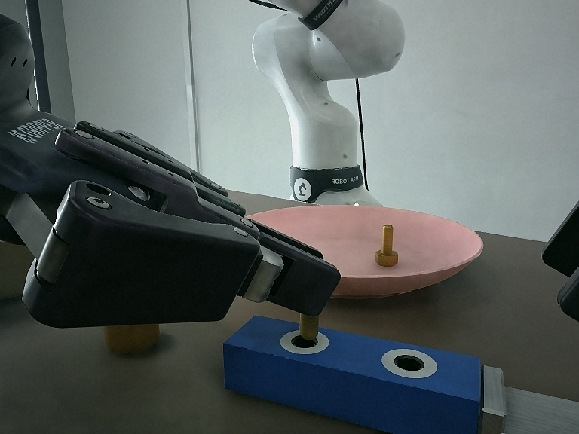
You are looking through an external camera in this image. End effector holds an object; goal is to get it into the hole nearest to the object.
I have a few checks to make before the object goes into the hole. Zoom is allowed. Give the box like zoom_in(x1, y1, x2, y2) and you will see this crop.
zoom_in(250, 280, 350, 380)
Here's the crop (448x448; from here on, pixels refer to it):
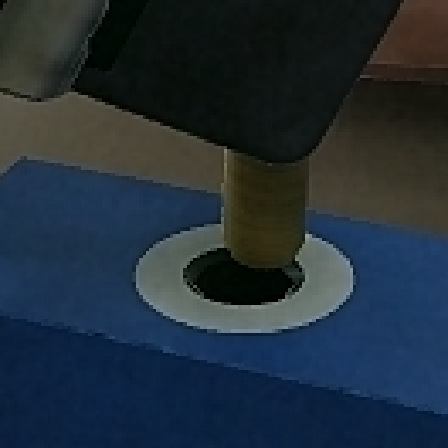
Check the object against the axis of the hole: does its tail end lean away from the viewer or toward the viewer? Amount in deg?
4.0° toward
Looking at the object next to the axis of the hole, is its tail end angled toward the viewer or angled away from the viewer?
toward
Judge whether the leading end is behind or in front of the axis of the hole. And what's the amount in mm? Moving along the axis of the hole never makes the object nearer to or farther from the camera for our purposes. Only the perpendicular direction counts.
0 mm
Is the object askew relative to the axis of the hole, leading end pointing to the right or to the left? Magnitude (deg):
2.4° left
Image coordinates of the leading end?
[262, 253]
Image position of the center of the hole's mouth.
[244, 274]
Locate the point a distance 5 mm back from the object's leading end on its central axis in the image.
[264, 207]
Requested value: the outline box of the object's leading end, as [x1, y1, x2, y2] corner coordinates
[223, 232, 301, 275]
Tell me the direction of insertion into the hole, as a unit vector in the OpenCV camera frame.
[0.01, 0.97, 0.23]
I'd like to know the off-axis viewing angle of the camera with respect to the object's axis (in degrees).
57.8
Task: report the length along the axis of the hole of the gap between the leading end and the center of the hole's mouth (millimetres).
2
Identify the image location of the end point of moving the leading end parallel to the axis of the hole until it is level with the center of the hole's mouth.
[262, 272]
